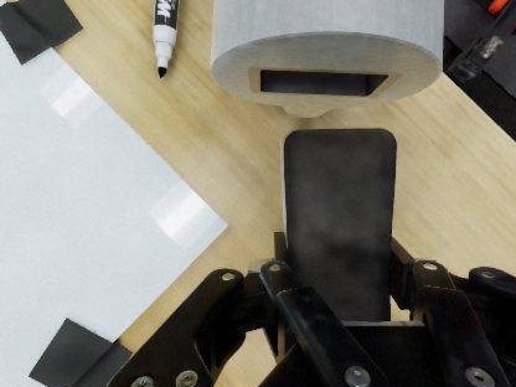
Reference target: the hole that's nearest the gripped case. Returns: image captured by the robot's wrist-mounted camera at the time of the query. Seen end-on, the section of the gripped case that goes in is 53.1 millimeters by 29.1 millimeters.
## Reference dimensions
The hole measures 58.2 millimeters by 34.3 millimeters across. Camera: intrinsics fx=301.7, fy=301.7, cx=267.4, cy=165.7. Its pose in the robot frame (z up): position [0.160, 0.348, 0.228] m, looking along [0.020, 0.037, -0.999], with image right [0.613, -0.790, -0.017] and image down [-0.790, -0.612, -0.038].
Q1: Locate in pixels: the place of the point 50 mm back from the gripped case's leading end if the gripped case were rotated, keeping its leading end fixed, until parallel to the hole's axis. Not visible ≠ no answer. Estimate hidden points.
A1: (330, 229)

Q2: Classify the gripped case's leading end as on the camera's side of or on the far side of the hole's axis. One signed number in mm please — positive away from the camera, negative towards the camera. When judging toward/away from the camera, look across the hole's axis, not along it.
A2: 4.1

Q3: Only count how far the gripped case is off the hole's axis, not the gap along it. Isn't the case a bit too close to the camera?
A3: No

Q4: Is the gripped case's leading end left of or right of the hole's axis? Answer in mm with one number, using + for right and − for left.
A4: 8.4

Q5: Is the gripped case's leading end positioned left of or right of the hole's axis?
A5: right

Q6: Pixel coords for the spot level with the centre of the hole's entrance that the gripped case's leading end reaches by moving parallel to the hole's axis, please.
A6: (336, 86)

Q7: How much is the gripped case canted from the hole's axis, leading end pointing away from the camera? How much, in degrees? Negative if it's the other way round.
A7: -8

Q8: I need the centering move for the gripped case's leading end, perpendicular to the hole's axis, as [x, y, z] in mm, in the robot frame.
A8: [-5.2, 7.4, 2.6]

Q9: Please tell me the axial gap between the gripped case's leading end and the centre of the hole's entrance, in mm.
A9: 20.4 mm

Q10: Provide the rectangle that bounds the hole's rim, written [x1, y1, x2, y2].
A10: [257, 69, 392, 96]

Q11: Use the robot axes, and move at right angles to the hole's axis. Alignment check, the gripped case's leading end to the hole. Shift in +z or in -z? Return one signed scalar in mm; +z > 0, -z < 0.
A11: 2.6

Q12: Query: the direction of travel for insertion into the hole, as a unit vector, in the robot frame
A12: [0.82, 0.57, 0.00]

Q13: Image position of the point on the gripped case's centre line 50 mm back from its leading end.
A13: (334, 227)

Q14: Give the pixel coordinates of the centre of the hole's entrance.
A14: (318, 84)

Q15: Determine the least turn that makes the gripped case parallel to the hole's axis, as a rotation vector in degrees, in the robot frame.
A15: [-4, 6, -3]

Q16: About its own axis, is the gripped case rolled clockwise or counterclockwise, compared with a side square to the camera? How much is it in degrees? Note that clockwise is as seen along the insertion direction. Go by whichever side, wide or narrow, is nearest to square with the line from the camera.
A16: clockwise, 11°

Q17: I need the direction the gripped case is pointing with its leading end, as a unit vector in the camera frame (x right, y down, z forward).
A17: [-0.01, -1.00, -0.09]

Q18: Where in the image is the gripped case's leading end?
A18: (334, 127)

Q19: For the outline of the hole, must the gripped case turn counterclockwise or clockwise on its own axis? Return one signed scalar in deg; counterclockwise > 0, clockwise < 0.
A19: 0

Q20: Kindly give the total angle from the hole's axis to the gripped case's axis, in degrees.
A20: 8°
